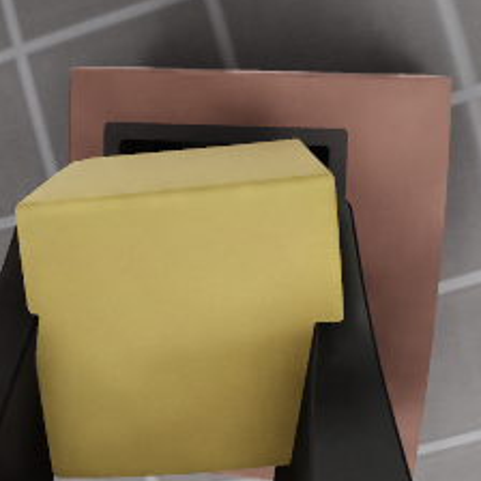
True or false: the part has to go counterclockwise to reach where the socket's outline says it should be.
False.
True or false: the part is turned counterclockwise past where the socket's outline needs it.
True
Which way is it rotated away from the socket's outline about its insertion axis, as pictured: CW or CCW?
CCW
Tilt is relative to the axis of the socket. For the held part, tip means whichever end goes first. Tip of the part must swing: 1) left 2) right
2
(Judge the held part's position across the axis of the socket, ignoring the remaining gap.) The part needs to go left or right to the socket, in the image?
Right
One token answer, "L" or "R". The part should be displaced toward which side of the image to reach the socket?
R
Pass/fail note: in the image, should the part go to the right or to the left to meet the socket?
To the right
